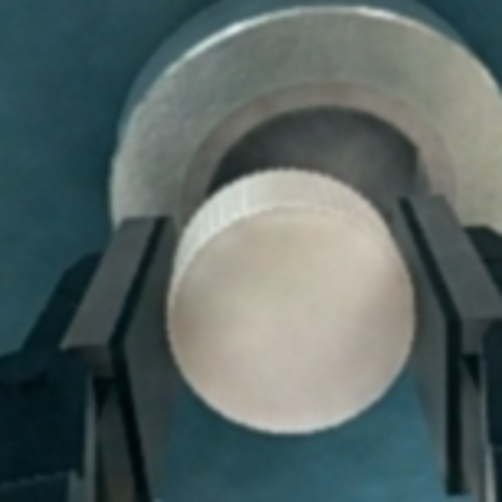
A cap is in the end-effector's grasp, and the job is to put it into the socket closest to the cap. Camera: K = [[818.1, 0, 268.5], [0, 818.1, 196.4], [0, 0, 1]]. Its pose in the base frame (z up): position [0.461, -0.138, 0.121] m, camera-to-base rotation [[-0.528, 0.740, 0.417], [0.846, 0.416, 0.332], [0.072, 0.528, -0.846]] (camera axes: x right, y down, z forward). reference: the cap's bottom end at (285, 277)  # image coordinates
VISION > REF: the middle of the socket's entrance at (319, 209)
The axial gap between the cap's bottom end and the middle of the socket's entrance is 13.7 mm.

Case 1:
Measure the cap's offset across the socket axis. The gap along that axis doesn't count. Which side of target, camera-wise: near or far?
Far.
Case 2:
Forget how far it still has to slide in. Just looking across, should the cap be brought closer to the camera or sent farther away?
closer
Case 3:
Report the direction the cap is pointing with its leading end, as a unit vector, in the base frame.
[0.24, 0.20, -0.95]
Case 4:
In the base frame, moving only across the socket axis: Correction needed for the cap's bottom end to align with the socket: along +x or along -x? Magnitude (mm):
5.8 mm -x
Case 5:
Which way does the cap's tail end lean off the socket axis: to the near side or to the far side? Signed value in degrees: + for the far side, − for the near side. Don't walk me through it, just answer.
-18
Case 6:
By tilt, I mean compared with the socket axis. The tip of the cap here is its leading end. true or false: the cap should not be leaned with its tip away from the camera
true
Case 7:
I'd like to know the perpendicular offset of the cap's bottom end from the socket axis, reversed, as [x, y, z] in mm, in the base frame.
[-5.8, 4.0, 0.0]
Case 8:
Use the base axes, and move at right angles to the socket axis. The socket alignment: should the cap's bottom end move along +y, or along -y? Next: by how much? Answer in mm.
4.0 mm +y
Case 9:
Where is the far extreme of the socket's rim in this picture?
(333, 296)
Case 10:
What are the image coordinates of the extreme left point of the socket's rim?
(207, 229)
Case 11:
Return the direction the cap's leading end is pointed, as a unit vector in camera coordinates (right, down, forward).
[-0.03, -0.24, 0.97]
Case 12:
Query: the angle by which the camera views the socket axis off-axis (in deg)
34
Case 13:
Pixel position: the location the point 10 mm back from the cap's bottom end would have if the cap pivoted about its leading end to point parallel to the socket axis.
(292, 322)
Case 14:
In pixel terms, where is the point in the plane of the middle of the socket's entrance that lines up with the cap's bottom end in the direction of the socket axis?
(278, 225)
